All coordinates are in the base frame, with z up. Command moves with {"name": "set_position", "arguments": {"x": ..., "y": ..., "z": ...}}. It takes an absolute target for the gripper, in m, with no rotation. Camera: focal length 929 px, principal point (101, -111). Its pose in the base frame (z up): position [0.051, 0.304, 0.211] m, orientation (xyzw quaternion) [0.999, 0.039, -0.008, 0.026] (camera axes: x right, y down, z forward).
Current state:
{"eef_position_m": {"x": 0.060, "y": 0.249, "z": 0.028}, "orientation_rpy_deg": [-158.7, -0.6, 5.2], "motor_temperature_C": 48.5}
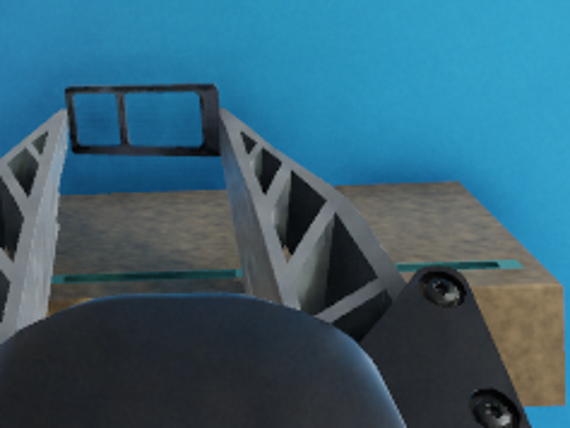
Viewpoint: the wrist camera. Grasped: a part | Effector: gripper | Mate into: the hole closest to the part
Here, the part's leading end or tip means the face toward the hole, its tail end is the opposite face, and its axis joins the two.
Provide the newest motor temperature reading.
48.5 C
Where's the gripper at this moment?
{"x": 0.060, "y": 0.249, "z": 0.028}
